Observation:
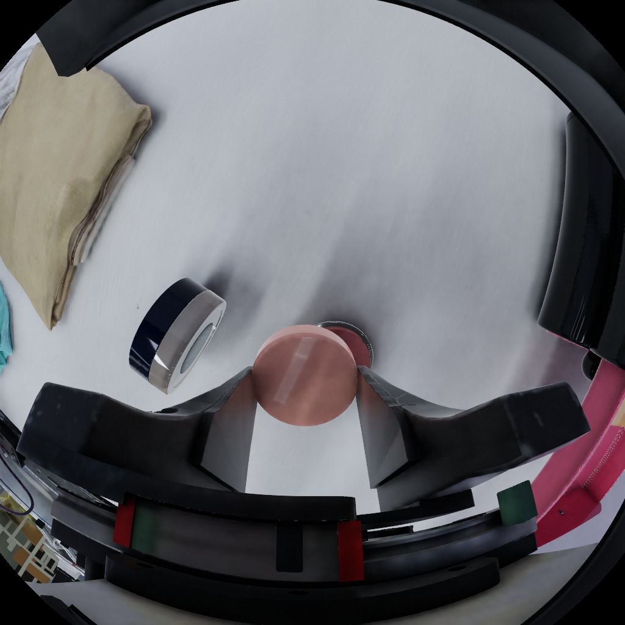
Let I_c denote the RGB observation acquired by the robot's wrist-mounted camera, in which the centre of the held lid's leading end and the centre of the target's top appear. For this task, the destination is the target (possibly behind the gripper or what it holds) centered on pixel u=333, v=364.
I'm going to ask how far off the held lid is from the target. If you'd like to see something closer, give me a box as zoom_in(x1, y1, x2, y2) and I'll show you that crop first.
zoom_in(170, 210, 390, 430)
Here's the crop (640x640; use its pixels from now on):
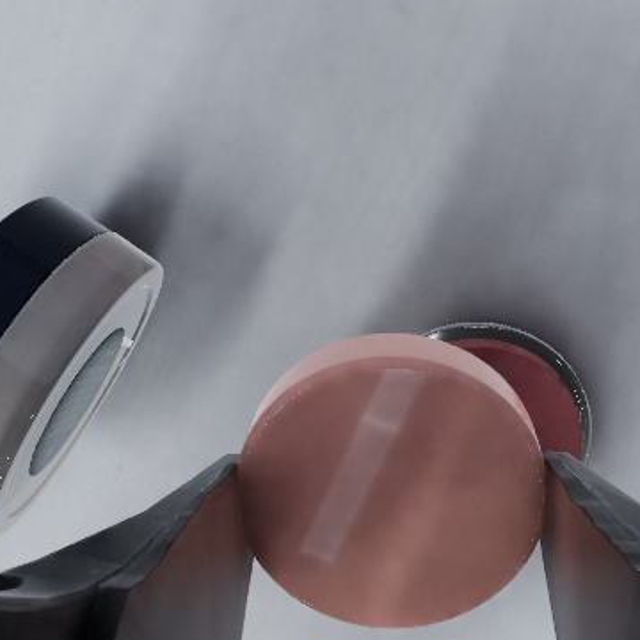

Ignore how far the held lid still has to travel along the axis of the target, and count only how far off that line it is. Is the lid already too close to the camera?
Yes

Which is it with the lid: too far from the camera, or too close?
Too close to the camera, 8 mm.

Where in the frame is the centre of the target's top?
(475, 450)

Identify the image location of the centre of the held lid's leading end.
(392, 473)

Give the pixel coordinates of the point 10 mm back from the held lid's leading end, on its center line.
(391, 498)

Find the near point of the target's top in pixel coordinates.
(470, 346)

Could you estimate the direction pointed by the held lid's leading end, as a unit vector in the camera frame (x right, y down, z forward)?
[-0.01, -0.25, 0.97]

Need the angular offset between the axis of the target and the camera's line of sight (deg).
26 deg

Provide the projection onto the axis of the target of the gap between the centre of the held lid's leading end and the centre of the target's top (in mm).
24 mm

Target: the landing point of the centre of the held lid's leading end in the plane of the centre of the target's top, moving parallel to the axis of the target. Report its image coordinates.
(394, 421)
